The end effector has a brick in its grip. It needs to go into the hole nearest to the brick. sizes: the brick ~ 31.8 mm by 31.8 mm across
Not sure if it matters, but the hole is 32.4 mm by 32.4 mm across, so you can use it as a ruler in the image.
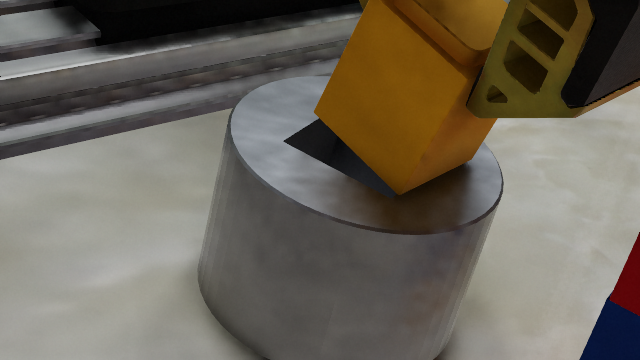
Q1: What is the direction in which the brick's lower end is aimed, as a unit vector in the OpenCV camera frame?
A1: [-0.36, 0.69, 0.63]

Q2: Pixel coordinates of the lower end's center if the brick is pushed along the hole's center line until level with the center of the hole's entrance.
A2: x=389, y=150

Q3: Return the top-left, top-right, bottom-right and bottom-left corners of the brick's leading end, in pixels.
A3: x=312, y=111, x=389, y=82, x=472, y=159, x=398, y=196

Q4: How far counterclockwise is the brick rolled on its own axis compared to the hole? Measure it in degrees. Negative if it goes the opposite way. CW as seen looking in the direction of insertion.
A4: -10

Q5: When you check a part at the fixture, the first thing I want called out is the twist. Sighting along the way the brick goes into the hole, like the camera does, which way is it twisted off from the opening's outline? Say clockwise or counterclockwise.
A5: clockwise

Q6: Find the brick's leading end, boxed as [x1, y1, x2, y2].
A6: [312, 82, 472, 196]

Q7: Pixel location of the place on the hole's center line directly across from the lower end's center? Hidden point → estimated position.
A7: x=371, y=132

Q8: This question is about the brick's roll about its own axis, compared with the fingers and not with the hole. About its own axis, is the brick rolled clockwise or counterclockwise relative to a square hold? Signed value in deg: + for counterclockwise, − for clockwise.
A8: 0

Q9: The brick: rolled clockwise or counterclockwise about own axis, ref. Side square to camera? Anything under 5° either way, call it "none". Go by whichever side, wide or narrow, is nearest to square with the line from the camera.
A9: Clockwise

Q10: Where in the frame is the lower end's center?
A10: x=393, y=136

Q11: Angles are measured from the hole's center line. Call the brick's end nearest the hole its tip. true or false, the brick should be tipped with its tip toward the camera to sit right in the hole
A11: true

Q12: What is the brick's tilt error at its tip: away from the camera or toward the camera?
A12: The tip is off by 7° away from the camera.

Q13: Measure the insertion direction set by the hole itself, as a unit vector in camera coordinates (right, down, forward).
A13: [-0.22, 0.82, 0.53]

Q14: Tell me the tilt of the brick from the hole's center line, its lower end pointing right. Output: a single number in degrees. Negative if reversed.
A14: -11
